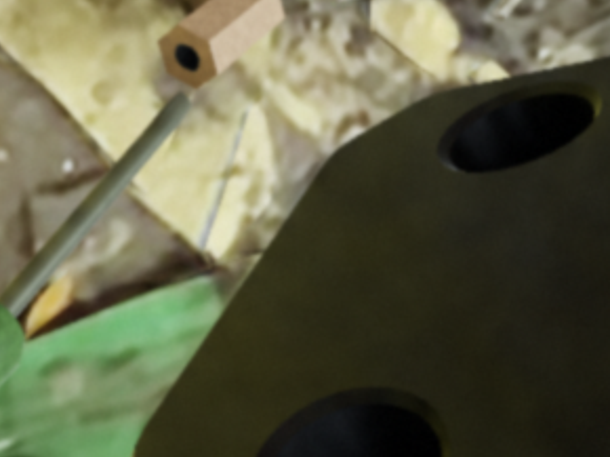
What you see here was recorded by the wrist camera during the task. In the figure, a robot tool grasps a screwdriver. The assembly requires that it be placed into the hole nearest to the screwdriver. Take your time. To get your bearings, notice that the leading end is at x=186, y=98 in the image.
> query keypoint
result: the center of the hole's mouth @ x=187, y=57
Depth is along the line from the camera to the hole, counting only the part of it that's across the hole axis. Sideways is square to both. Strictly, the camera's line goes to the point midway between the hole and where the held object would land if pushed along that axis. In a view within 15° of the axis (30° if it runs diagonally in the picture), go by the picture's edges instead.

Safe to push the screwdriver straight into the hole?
Not yet. Tilt the screwdriver's back end 6° toward the top of the picture, pivoting on its leading end. Move the screwdriver 7 mm toward the top of the picture and 1 mm to the far side. Then slide it straight in.
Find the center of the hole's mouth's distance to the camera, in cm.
22.0 cm
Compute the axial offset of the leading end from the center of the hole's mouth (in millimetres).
10
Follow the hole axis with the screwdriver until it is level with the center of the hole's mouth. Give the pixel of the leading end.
x=209, y=78
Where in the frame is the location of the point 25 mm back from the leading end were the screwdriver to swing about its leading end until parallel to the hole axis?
x=118, y=155
